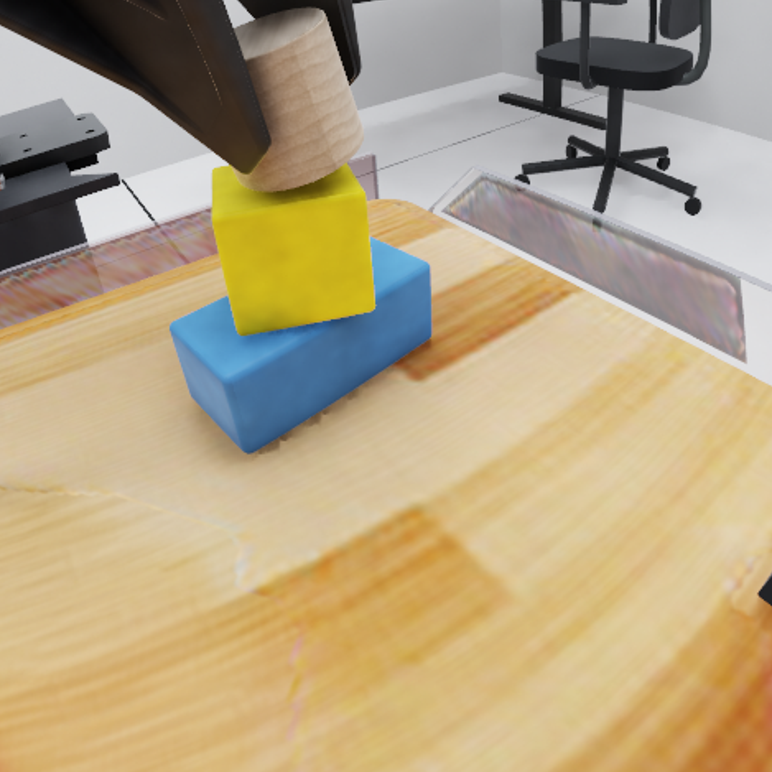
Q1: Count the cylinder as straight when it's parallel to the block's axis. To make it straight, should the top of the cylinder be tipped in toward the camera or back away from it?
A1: It should be tipped 6.4 degrees back away from the camera.
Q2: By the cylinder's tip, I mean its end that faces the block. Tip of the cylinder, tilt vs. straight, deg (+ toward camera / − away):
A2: -6.4°
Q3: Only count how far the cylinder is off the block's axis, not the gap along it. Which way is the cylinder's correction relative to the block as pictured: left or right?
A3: Left
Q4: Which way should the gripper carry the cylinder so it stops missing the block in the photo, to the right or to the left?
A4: It should carry it to the left.
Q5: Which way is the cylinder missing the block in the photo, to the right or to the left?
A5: It's missing it to the right.
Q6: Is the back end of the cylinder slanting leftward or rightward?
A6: It slants leftward.
